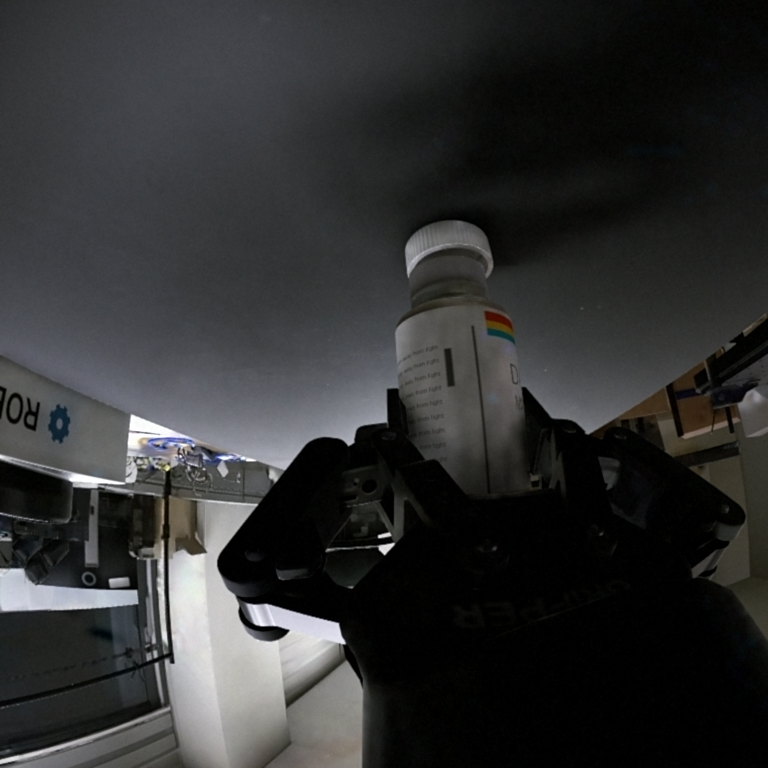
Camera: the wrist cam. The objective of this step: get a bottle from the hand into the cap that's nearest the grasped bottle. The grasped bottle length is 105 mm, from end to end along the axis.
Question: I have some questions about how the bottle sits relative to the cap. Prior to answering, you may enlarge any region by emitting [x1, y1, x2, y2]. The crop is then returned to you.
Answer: [220, 160, 610, 550]
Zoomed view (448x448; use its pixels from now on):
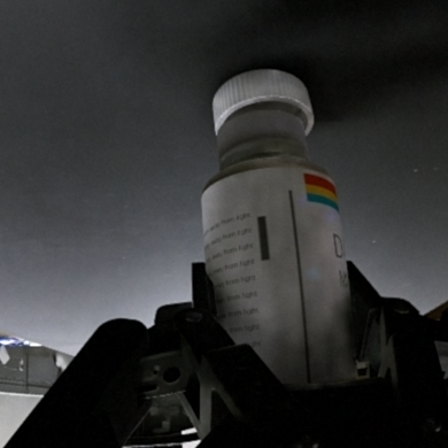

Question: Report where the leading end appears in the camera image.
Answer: [260, 133]

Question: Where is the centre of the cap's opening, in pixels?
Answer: [264, 127]

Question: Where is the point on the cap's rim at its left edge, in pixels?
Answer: [221, 134]

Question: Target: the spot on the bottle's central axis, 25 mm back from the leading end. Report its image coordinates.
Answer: [267, 191]

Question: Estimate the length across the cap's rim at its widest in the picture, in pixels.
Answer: 87

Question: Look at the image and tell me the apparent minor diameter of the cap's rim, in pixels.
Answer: 49

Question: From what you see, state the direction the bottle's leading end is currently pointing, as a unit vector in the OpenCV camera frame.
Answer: [-0.05, -0.97, 0.25]

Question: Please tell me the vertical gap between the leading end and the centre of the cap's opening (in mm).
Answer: 3

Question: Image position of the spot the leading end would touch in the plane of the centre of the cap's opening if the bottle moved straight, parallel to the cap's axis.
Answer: [259, 127]

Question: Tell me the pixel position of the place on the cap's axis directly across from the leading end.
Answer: [265, 133]

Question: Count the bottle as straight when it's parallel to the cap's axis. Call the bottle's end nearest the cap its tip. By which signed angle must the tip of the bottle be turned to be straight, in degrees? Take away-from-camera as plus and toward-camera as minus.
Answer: +4°

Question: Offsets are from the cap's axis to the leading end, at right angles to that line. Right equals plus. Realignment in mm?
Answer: 2 mm

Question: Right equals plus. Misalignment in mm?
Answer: -2 mm

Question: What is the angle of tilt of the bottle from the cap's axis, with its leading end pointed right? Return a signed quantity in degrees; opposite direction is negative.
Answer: 1
